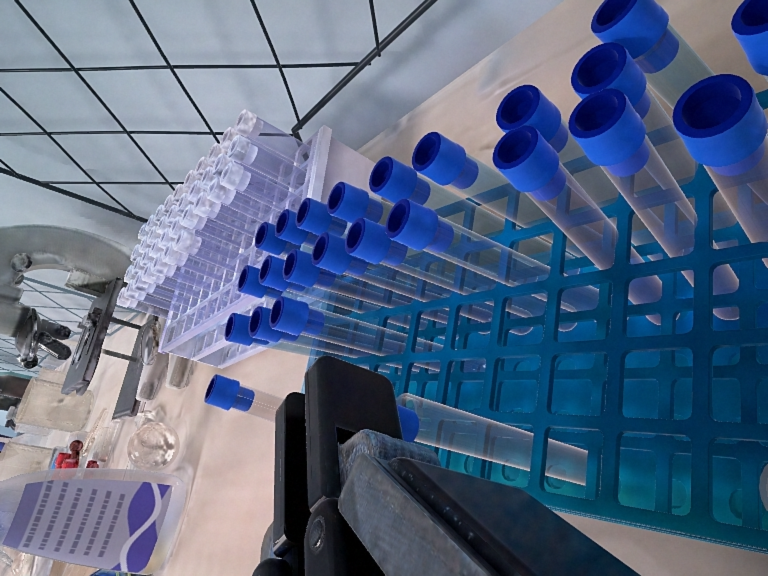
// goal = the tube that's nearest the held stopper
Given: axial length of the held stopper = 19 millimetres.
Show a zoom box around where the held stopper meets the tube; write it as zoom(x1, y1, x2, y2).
zoom(360, 390, 470, 500)
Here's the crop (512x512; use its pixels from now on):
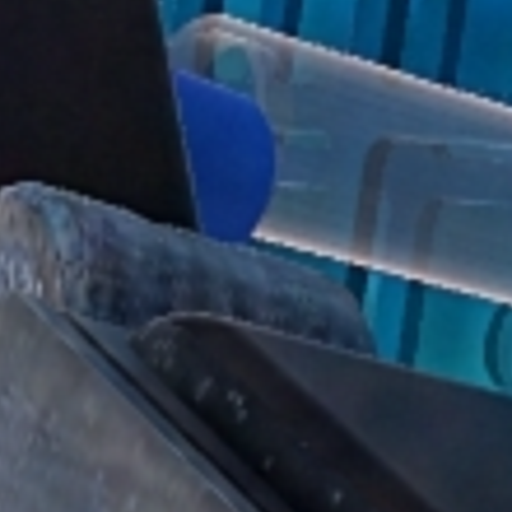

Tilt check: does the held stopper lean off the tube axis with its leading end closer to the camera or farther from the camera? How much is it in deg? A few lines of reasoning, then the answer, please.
Leading end at [230, 187]
10 mm back along its center line: [78, 131]
If it were straight, that would be at [91, 150]
The difference has a component of 20.1 px farther from the camera
At about 11.1 px/mm, that's 20.1 / 11.1 = 1.8 mm
Its tail end leans asin(1.8 / 10) = 10° that way, so its leading end points closer to the camera
Answer: 10 deg closer

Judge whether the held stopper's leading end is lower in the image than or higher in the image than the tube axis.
lower

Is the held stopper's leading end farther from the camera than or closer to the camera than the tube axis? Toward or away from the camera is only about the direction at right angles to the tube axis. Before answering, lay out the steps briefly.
Leading end at [230, 187], tube at [198, 114]
Gap along the axis ≈ 1.7 mm
Pushed straight in, it lands at [253, 193]
Its miss has a component of 72.1 px closer to the camera
Scale that way ≈ 11.22 px/mm
Offset = 72.1 / 11.22 = 6.4 mm
Answer: closer

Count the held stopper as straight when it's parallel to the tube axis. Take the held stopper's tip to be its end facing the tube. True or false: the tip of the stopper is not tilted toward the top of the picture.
True
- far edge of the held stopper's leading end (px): [188, 176]
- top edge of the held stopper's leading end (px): [258, 100]
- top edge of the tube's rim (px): [220, 30]
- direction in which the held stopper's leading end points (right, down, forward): [0.84, 0.40, 0.37]
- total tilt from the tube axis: 11 deg
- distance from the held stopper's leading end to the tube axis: 7.3 mm
